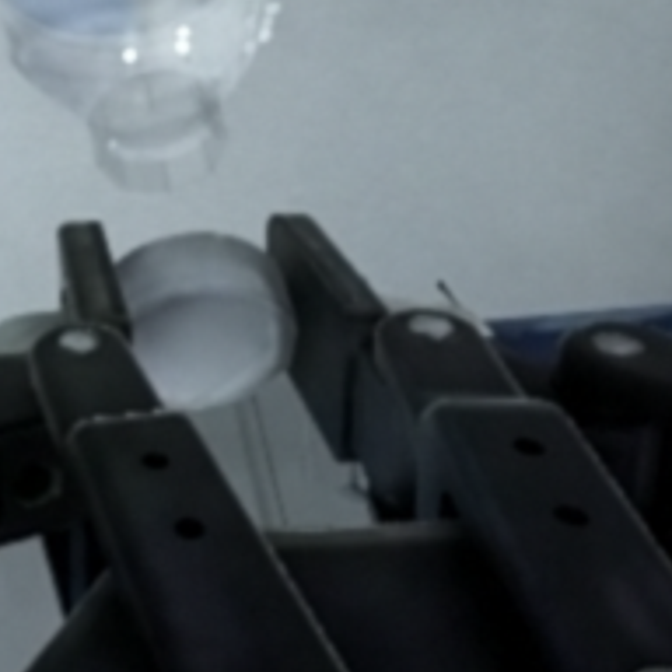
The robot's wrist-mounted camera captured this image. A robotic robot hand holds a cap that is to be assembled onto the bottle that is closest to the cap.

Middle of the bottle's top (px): [161, 153]
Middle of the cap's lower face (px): [187, 292]
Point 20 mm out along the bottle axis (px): [179, 243]
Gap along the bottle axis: 3.1 cm
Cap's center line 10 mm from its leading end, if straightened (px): [198, 348]
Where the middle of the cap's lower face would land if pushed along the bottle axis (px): [158, 145]
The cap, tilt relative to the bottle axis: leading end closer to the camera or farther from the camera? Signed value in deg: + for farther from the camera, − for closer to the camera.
6.3
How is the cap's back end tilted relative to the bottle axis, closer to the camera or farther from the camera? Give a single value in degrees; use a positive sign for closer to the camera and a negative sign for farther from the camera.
6.3
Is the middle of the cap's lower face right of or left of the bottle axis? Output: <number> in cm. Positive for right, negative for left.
0.0
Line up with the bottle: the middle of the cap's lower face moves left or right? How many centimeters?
0.0 cm
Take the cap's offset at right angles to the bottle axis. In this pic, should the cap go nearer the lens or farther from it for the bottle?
Farther
